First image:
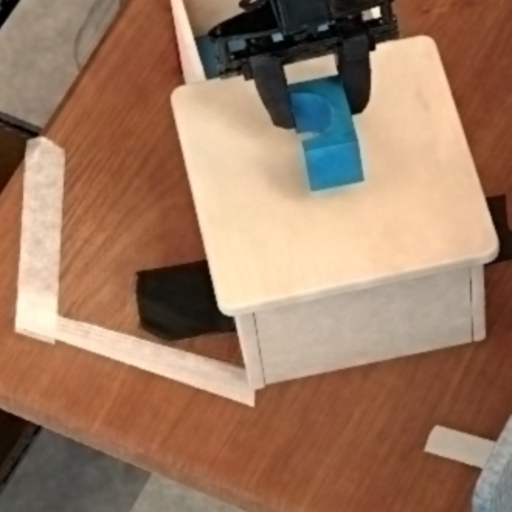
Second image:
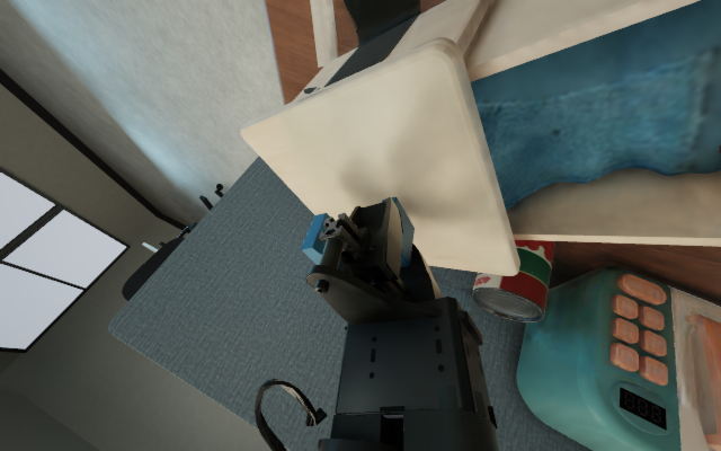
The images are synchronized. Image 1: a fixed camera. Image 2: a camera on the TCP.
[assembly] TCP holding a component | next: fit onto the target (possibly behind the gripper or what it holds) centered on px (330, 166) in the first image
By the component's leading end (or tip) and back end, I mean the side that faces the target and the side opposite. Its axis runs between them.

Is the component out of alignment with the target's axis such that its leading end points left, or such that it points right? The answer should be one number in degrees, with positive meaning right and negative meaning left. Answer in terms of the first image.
2

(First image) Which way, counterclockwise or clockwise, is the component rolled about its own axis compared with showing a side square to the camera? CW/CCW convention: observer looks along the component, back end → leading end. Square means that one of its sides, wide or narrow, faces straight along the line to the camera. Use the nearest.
Counterclockwise

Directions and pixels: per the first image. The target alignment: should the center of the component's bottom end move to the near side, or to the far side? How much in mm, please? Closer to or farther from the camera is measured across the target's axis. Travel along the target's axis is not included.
Far side, 1.2 mm

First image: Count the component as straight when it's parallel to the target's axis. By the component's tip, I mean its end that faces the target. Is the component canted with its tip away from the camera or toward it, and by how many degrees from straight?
Tip toward the camera, 15°

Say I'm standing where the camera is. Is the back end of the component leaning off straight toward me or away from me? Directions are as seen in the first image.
Away
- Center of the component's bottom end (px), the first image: (328, 152)
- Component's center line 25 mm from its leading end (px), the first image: (323, 116)
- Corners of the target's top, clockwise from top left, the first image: (168, 87), (434, 30), (501, 251), (220, 310)
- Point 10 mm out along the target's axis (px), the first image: (329, 156)
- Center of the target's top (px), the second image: (374, 204)
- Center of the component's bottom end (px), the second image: (363, 221)
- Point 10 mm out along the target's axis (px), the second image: (368, 215)
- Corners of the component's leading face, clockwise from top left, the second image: (314, 214), (396, 195), (415, 228), (337, 241)
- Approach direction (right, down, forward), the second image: [0.43, -0.78, 0.45]
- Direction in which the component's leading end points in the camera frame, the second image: [0.22, -0.76, 0.61]
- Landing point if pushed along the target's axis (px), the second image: (372, 203)
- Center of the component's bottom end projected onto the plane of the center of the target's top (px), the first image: (330, 168)
